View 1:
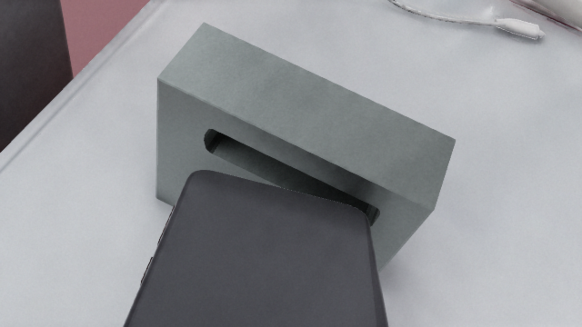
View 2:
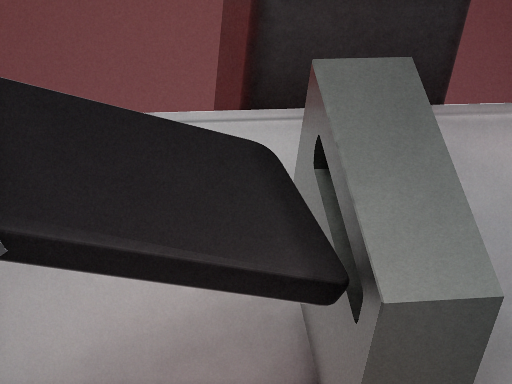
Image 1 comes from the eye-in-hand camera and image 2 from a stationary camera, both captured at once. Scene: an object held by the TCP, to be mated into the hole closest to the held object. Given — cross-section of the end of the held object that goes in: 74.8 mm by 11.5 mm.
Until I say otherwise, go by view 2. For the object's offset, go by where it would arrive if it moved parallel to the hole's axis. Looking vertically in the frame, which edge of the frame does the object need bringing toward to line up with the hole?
The bottom edge

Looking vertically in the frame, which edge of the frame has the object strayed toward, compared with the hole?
The top edge

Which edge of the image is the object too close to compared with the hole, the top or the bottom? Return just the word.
top

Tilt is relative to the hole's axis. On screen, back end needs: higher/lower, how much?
Lower, 10°

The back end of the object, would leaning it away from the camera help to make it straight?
Yes

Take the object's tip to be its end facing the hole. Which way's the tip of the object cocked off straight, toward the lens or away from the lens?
Away

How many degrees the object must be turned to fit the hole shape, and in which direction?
3° clockwise

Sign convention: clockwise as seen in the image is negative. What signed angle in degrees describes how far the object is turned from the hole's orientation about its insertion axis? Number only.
3

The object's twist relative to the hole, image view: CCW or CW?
CCW
